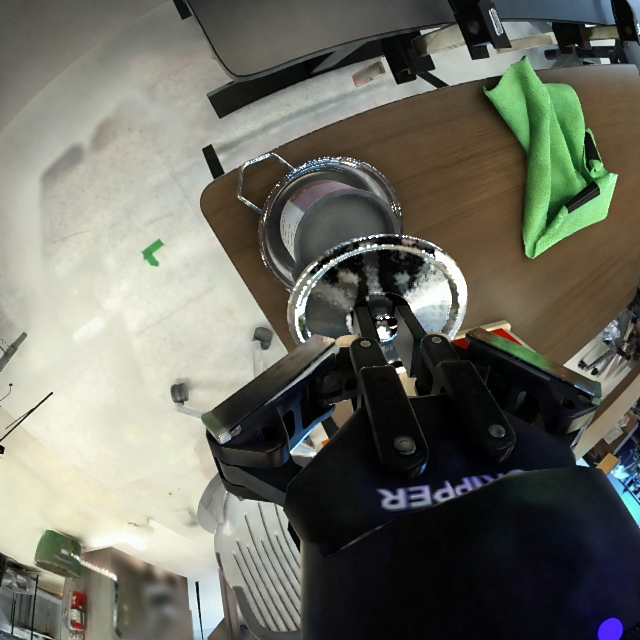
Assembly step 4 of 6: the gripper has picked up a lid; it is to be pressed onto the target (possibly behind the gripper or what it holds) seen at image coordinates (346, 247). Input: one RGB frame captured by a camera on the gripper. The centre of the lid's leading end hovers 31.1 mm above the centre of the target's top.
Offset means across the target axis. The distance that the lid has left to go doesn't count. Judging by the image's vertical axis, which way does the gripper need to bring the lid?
Up
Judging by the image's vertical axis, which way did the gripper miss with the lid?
Down
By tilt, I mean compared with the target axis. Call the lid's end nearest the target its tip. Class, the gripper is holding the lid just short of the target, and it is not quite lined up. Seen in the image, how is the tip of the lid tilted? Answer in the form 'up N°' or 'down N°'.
up 12°
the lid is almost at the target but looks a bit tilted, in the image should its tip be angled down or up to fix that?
its tip should be angled down.
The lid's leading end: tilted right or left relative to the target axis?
right
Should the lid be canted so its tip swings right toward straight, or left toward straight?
Left
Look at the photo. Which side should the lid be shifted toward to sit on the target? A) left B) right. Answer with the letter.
A
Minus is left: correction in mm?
-9.5 mm
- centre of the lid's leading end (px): (379,314)
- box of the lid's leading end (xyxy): [300, 244, 454, 366]
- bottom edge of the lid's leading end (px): (370,366)
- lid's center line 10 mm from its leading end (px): (382,327)
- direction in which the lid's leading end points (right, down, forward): [-0.01, -0.66, 0.75]
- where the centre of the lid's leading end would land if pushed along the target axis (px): (359,291)
